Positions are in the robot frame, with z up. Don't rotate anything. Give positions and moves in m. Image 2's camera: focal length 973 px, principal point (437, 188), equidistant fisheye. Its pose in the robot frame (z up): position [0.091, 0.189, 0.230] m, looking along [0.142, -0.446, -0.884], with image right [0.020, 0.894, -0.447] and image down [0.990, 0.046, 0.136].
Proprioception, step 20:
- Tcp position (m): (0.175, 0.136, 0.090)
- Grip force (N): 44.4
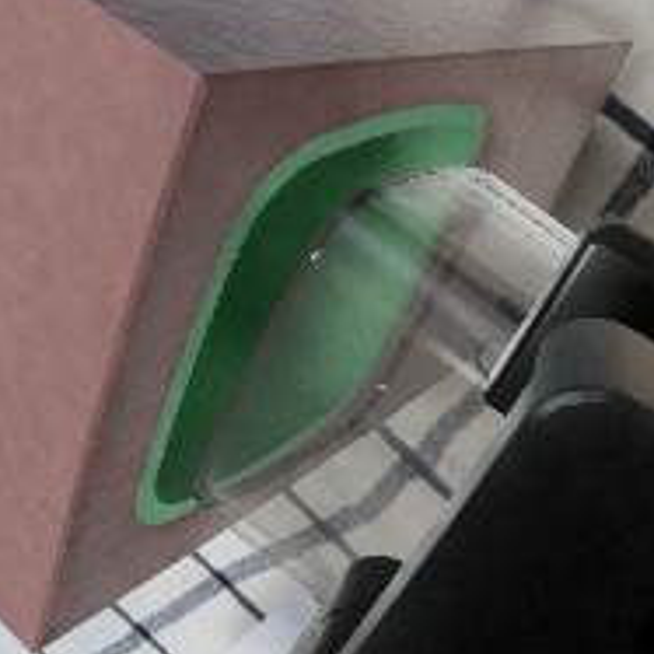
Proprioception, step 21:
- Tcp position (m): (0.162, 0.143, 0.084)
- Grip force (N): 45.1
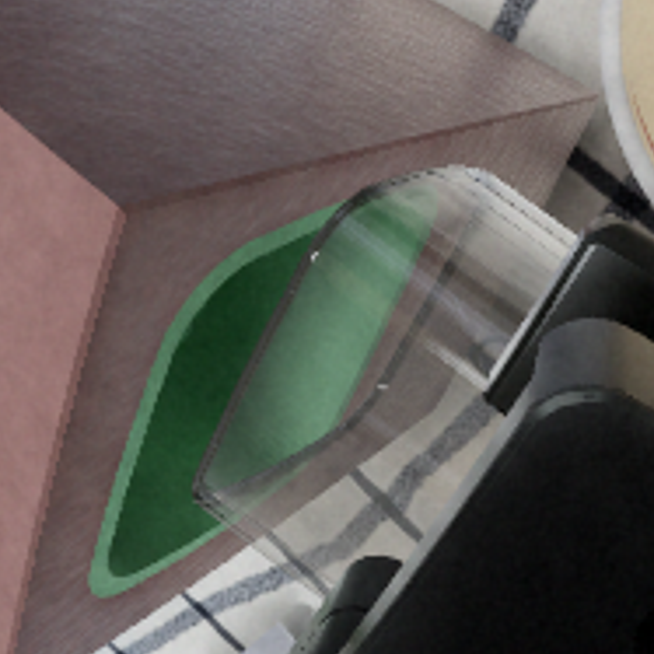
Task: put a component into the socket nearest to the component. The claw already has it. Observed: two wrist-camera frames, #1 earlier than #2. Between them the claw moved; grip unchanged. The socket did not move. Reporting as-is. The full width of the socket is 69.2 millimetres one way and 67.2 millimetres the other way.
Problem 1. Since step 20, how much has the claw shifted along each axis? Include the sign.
(-0.013, 0.007, -0.006)
